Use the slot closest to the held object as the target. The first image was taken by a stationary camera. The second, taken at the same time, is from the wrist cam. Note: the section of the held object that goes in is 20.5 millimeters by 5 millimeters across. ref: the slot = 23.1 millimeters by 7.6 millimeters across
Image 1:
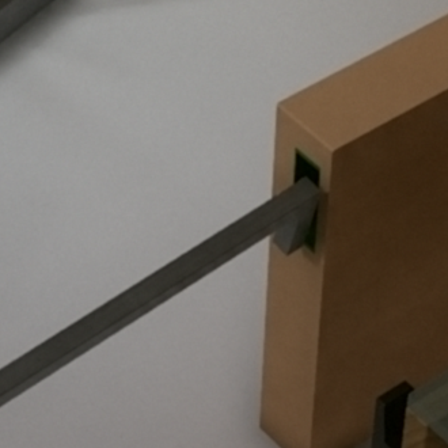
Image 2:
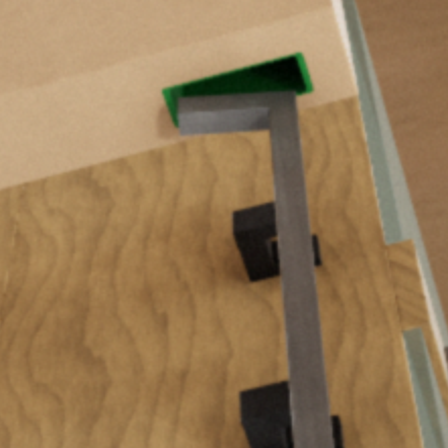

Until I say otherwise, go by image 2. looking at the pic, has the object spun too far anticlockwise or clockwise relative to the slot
clockwise

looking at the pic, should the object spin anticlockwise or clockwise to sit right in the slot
anticlockwise

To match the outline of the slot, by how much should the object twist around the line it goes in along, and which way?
Anticlockwise, 13°.

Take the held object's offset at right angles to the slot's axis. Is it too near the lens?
No

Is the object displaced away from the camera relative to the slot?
Yes

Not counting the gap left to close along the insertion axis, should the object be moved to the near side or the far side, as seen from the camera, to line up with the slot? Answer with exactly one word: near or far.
near

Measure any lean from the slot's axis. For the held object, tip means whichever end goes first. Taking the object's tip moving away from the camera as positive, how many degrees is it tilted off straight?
-3°
